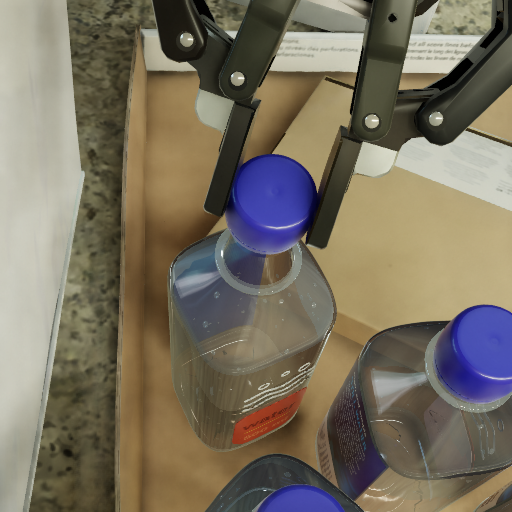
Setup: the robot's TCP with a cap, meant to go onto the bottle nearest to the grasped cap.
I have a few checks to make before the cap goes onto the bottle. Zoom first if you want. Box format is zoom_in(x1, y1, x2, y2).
zoom_in(190, 130, 330, 270)
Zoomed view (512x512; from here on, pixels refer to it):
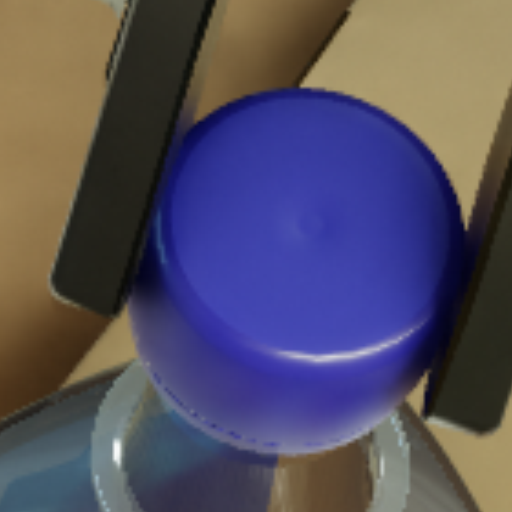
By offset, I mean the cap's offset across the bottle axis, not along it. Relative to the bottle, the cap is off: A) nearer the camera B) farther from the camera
B
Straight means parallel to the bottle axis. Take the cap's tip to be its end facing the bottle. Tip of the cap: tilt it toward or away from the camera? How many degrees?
Toward, 10°
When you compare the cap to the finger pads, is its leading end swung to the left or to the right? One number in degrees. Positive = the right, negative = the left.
-1
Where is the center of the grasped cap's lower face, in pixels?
(278,317)
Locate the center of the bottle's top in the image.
(268,364)
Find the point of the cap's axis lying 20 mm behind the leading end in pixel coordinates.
(308,232)
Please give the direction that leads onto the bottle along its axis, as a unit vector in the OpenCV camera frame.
[-0.08, 0.49, 0.86]
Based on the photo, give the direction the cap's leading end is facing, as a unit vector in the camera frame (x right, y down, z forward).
[-0.12, 0.33, 0.94]
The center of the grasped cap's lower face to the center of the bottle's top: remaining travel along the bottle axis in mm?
4.5 mm
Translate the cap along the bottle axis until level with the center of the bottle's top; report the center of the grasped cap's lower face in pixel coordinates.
(273,341)
